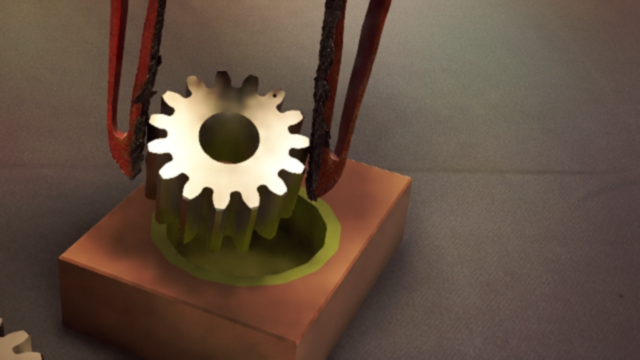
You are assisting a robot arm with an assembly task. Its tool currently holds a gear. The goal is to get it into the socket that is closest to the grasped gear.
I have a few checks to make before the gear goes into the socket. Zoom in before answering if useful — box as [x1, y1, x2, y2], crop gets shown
[40, 0, 400, 360]
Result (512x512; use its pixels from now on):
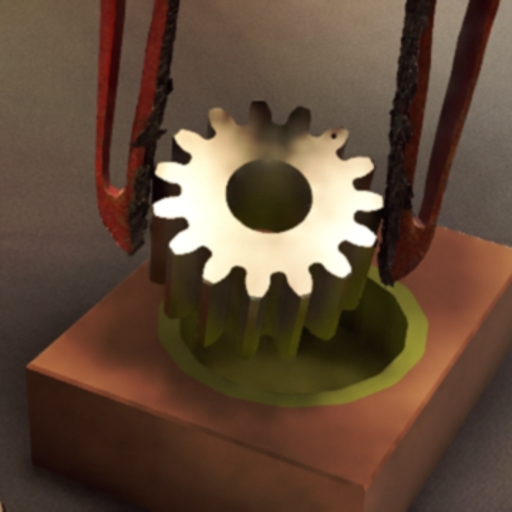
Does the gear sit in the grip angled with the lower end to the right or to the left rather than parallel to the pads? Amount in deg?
Right, 1 deg
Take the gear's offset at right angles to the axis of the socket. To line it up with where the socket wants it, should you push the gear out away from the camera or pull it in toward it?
Pull in
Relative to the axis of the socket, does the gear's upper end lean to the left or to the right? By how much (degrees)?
Right, 4 deg
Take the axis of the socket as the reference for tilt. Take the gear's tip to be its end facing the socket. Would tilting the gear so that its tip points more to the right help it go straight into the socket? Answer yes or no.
yes
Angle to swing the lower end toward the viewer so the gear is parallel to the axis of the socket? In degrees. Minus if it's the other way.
27
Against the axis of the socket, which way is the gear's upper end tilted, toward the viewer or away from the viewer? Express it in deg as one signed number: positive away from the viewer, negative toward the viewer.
-27
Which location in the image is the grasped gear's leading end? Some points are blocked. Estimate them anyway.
(257, 262)
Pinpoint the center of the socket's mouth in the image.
(293, 321)
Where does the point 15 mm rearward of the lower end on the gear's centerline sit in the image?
(264, 224)
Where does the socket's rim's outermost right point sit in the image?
(408, 326)
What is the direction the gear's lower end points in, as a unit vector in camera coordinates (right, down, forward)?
[-0.17, 0.48, 0.86]
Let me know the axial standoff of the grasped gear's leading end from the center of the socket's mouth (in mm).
12 mm
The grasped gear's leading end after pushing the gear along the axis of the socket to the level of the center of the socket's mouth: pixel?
(255, 314)
